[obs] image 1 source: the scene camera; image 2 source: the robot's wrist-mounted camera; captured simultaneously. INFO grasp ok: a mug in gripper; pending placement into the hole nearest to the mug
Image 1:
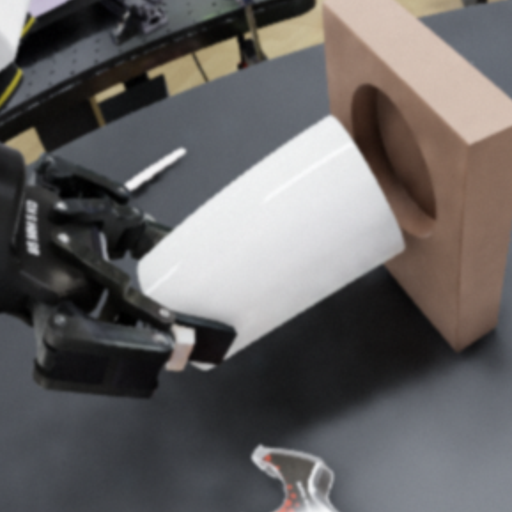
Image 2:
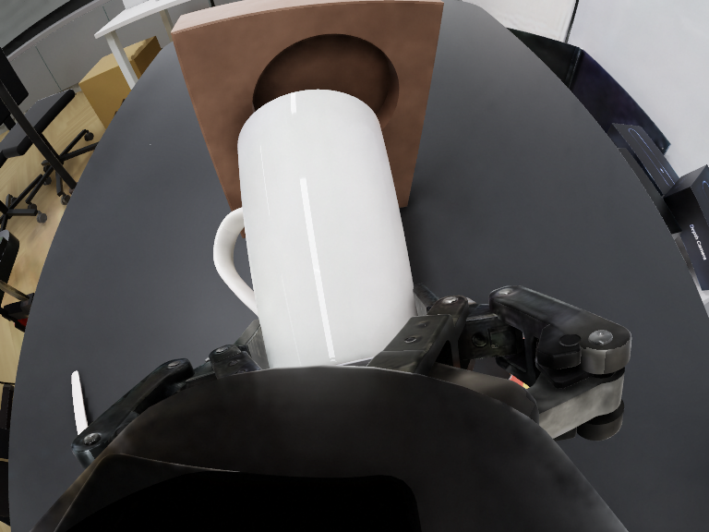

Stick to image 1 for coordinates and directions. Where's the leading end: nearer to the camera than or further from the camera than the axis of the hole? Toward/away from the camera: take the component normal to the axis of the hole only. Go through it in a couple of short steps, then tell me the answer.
Image 1: leading end at (366, 183), hole at (390, 162)
Image 2: leading end at (309, 143), hole at (328, 102)
Let g be the gap along the axis, d the offset away from image 1's camera, and s the offset downward in image 1
s ≈ 4.1 mm
In image 1 it looks 16.4 mm out along the axis: 0.94 g + 0.35 d = 16.4
In image 2 it looks -18.7 mm across the axis (right is positive): -0.84 d + 0.54 s = -18.7
Solving: g = 8.2 mm, d = 24.9 mm
=> further

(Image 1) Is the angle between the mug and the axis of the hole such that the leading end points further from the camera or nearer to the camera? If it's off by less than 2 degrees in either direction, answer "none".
nearer

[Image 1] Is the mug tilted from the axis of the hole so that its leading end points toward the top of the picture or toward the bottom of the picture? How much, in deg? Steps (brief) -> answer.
Leading end at (366, 183)
50 mm back along its center line: (288, 233)
If it were straight, that would be at (286, 226)
The difference has a component of 7.5 px toward the bottom of the picture
At about 1.89 px/mm, that's 7.5 / 1.89 = 4.0 mm
Its rear end leans asin(4.0 / 50) = 5° that way, so its leading end points toward the top of the picture
=> 5 degrees up
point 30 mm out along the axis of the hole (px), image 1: (339, 188)
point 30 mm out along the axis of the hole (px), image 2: (339, 131)
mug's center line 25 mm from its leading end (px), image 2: (315, 176)
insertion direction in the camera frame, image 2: [-0.25, -0.83, 0.50]
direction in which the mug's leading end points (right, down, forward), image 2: [-0.18, -0.92, 0.34]
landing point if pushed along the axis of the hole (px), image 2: (307, 135)
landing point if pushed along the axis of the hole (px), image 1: (379, 176)

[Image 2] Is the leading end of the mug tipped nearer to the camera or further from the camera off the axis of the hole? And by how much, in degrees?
10 degrees nearer

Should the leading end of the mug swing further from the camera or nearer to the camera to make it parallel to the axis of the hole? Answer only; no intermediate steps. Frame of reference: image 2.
further
